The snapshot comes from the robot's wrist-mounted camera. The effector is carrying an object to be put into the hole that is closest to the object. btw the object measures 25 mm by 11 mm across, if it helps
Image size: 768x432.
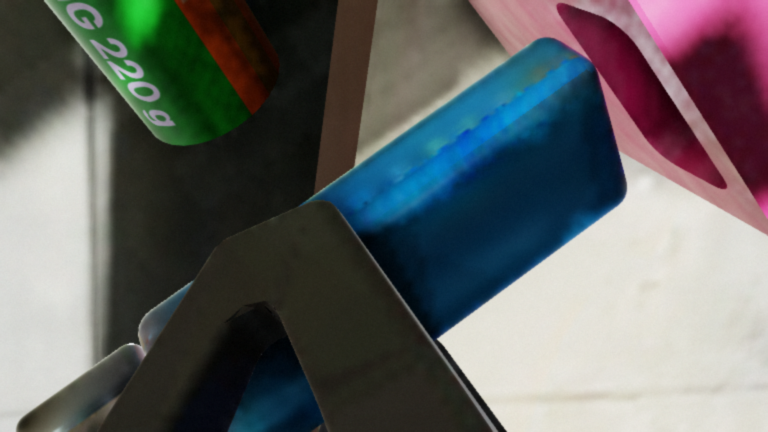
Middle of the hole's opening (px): (642,98)
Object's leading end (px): (595,114)
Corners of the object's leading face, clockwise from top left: (547,23), (602,57), (638,197), (589,159)
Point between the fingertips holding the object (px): (338,297)
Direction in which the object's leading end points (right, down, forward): [0.81, -0.58, 0.10]
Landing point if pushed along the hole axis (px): (626,83)
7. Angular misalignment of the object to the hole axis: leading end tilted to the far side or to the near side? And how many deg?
8 degrees to the far side
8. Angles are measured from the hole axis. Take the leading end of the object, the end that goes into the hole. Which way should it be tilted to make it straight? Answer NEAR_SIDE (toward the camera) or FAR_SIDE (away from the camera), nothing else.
NEAR_SIDE
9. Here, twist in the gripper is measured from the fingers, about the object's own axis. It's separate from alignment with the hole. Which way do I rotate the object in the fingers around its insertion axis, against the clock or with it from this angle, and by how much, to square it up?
Against the clock, 4°
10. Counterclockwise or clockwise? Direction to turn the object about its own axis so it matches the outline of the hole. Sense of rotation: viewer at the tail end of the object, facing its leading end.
Counterclockwise
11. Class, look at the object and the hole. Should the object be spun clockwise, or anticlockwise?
anticlockwise
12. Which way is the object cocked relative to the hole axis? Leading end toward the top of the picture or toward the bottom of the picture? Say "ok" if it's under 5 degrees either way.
Down
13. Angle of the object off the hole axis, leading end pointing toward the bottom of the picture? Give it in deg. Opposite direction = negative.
8
